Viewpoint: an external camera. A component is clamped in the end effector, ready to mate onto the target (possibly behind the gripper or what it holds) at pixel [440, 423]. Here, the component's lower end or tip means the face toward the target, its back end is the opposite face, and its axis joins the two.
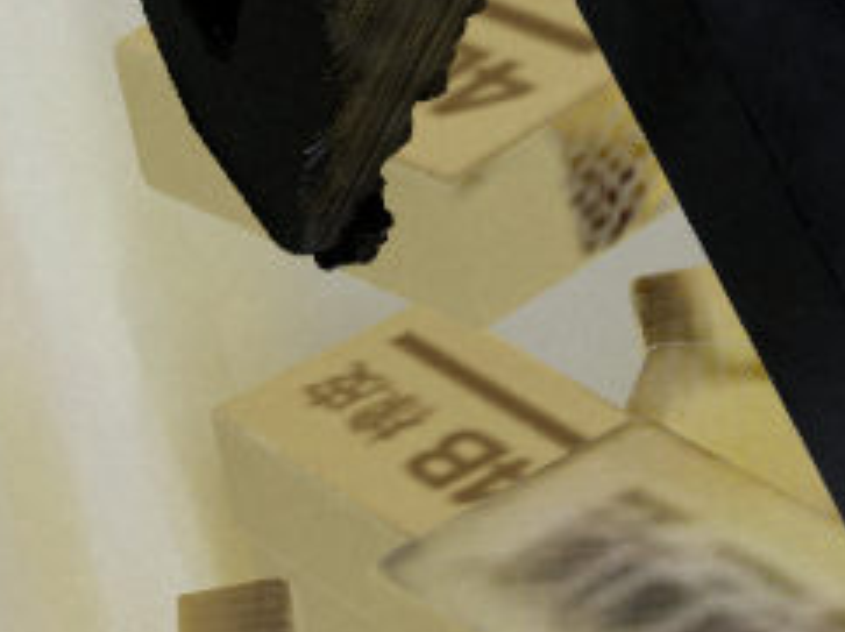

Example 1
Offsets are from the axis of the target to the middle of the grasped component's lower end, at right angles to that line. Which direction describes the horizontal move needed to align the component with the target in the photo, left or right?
Left

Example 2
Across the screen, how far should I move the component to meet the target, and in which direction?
2 mm to the left

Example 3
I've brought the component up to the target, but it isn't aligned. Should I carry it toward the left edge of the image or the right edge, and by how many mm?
The left edge, 2 mm

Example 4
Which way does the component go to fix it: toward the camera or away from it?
Toward the camera, 3 mm.

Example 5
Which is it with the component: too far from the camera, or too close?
Too far from the camera, 3 mm.

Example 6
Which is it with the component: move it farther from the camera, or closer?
Move it closer to the camera, 3 mm.

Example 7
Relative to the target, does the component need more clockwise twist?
Yes.

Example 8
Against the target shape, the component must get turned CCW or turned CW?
CW
